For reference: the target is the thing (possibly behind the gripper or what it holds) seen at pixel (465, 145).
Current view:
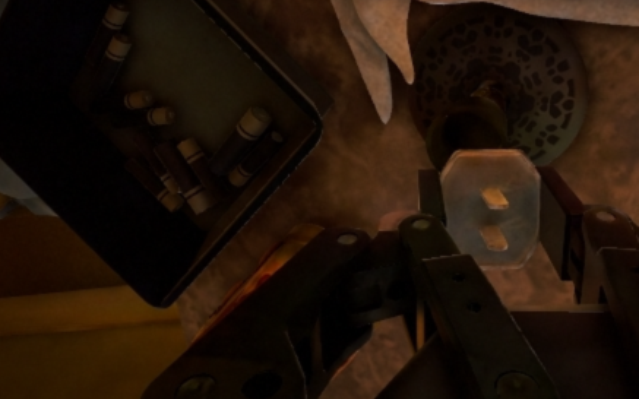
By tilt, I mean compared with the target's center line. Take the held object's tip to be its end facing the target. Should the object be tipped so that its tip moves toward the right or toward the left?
Its tip should move toward the right.
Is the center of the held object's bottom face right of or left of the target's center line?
Right
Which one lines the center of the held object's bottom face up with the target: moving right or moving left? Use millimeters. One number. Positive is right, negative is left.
-15
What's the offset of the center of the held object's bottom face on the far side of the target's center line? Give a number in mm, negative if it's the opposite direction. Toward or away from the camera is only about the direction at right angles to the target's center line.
12
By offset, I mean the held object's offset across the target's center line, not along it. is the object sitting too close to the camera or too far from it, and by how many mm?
too far from the camera, 12 mm
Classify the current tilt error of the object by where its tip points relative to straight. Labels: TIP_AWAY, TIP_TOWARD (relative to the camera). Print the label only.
TIP_AWAY
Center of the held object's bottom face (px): (487, 208)
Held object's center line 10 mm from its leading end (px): (493, 218)
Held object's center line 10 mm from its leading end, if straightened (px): (483, 222)
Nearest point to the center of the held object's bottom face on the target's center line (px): (457, 161)
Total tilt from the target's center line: 19 deg
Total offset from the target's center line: 19 mm
